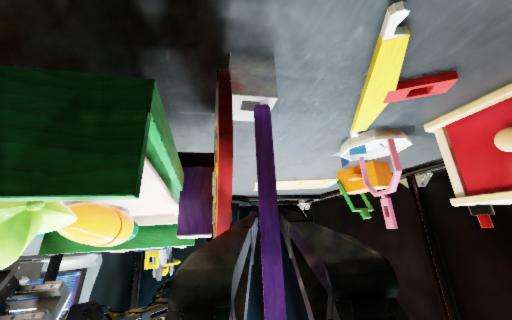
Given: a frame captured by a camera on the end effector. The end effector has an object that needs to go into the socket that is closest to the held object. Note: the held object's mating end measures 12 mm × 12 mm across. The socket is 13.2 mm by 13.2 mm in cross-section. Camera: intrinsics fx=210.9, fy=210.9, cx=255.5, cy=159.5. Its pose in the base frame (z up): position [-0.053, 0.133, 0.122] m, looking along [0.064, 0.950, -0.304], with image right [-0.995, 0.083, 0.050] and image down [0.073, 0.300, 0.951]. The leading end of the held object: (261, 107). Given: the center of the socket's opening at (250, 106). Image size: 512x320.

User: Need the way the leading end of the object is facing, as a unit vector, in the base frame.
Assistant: [0.00, -0.04, -1.00]
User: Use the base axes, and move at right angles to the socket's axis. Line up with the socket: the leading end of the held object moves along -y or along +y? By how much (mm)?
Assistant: -y, 2.2 mm
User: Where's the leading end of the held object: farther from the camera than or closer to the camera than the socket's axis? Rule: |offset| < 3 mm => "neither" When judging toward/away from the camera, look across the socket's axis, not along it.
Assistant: neither
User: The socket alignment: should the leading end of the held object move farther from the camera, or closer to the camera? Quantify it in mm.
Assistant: Closer, 1.7 mm
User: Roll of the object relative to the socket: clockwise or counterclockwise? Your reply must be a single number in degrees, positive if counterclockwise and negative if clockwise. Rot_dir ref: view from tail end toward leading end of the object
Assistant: +13.7
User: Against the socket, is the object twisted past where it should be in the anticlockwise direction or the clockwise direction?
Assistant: anticlockwise
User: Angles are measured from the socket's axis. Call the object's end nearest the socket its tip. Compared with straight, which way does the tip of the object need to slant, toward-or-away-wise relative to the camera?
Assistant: Away from the camera
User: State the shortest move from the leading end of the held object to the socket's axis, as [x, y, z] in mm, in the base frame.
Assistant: [8.5, -2.2, 0.0]
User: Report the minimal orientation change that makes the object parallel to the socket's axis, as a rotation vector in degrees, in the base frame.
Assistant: [2, 0, 0]
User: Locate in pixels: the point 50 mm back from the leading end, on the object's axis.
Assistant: (265, 172)
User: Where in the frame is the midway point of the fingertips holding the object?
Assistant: (268, 214)
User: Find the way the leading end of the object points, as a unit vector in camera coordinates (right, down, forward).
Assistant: [-0.05, -0.96, 0.26]
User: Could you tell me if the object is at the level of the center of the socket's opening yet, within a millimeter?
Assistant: Yes
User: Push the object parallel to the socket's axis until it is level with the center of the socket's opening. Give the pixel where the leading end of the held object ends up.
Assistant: (261, 106)
